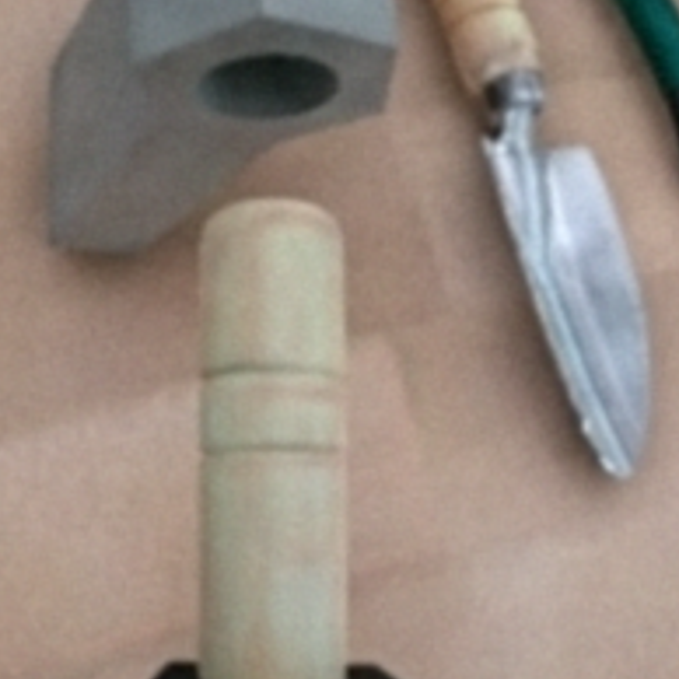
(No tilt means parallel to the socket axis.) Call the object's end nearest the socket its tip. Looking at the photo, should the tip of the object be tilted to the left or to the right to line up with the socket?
To the left.
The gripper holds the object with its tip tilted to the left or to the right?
The tip is tilted to the right.
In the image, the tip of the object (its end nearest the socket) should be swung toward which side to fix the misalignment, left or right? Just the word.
left
